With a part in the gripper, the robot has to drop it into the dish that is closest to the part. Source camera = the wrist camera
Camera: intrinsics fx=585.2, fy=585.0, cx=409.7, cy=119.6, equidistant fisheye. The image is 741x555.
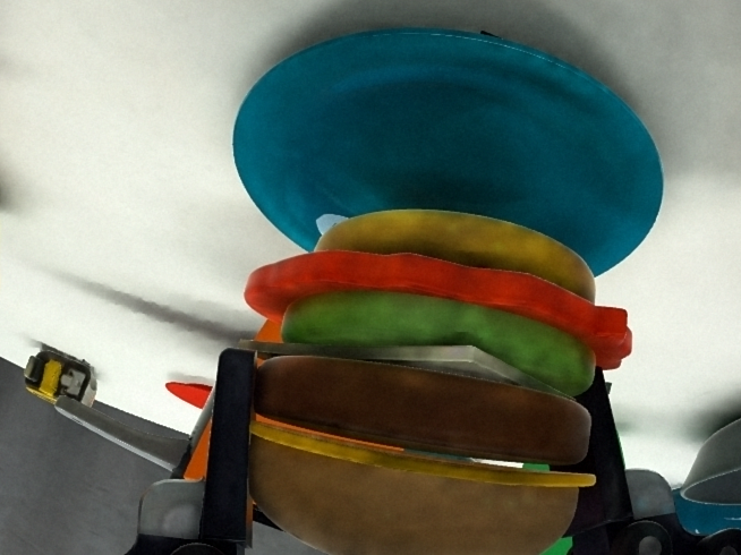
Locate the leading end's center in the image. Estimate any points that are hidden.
(454, 263)

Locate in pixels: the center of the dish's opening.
(440, 204)

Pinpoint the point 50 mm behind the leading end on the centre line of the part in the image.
(416, 491)

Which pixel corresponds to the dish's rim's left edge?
(251, 171)

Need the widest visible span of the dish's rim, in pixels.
396 px

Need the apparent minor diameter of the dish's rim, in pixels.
233 px

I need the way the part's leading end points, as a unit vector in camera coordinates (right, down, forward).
[0.17, -0.82, 0.54]

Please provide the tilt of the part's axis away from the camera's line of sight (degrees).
70.2 degrees

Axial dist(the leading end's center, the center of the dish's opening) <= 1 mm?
no

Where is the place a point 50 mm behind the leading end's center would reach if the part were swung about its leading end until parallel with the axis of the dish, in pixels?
(414, 490)

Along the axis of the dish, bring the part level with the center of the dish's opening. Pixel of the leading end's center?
(461, 217)

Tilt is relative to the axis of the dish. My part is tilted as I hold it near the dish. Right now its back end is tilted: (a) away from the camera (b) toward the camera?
a

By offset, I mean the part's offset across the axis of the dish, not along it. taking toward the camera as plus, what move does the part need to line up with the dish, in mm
+3.7 mm
